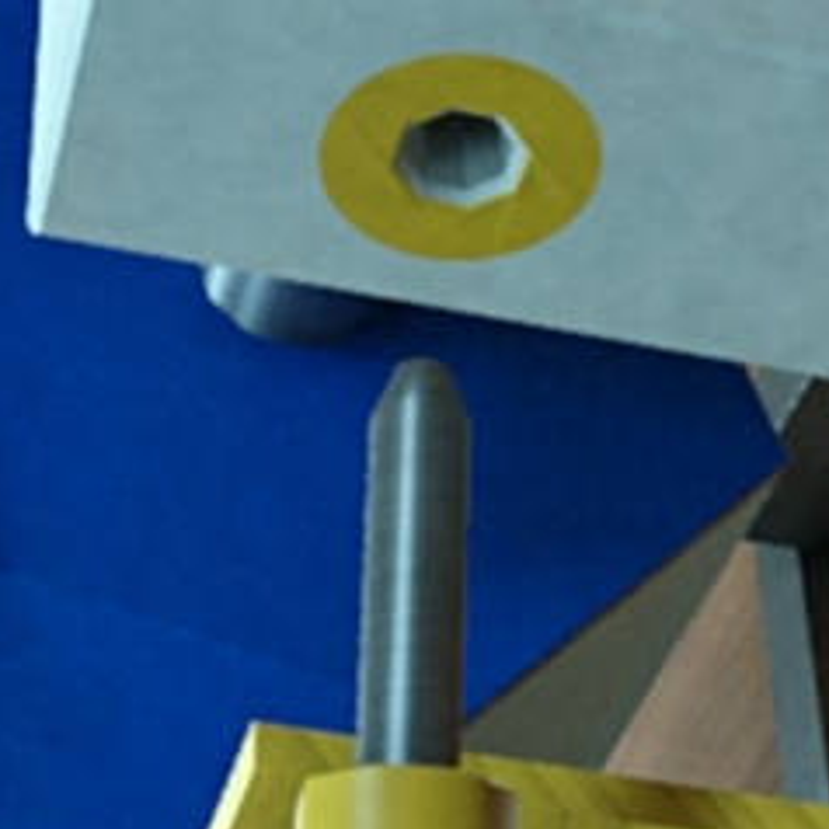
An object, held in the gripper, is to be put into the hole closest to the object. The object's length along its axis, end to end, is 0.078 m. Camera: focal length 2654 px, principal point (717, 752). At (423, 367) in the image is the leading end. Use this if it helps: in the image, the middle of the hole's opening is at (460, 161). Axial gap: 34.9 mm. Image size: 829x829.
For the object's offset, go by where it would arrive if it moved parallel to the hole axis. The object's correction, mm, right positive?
4.1 mm

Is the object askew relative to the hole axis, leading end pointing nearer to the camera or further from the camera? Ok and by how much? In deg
15° nearer

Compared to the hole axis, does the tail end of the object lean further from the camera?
Yes

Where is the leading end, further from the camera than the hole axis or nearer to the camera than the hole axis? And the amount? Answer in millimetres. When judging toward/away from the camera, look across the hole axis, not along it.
11.4 mm nearer

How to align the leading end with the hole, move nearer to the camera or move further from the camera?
Further

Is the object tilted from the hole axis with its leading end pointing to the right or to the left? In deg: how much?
4° right

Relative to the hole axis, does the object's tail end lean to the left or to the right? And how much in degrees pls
4° left

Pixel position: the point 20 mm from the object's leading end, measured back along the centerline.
(414, 598)

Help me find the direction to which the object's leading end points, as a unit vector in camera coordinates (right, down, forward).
[0.00, -0.95, 0.31]

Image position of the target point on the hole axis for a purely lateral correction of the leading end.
(477, 456)

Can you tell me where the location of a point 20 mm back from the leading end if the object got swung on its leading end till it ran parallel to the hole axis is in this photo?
(431, 564)

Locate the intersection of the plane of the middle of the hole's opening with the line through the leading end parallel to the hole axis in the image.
(410, 68)
